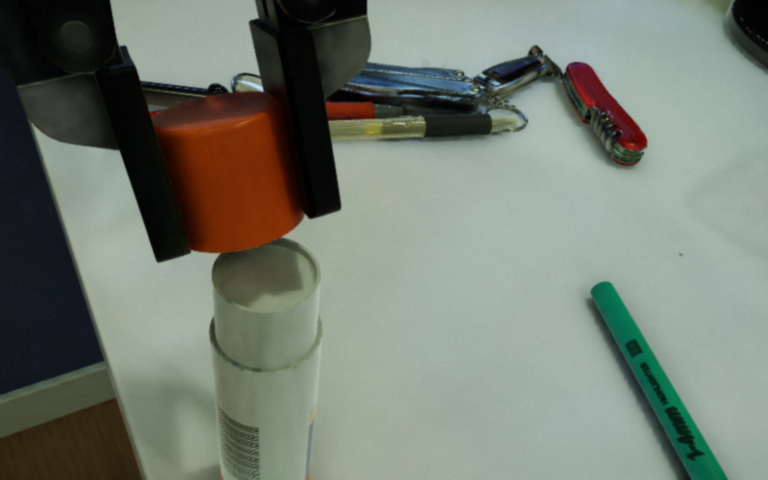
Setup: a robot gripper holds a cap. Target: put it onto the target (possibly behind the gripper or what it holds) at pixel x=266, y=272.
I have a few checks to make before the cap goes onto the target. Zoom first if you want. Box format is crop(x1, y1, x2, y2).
crop(40, 80, 370, 410)
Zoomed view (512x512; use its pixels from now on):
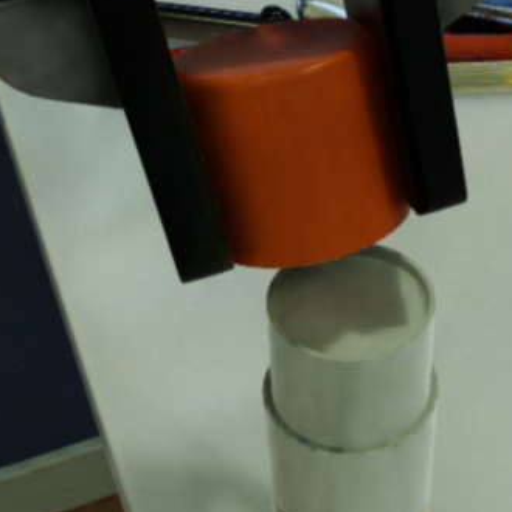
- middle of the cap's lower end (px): [313, 222]
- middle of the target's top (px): [351, 298]
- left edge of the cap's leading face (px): [213, 240]
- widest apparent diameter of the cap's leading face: 203 px
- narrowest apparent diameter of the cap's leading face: 78 px
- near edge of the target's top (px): [353, 361]
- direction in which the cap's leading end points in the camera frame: [0.13, 0.89, 0.45]
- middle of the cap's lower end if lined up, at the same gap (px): [352, 241]
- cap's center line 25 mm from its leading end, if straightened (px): [308, 69]
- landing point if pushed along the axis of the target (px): [315, 279]
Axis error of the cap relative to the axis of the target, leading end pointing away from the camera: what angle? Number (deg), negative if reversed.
-18
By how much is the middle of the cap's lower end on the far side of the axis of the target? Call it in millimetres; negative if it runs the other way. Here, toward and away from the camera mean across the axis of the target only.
4.0
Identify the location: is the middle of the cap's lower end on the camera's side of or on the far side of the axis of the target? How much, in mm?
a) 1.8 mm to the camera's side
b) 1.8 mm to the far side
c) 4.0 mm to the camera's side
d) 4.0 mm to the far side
d
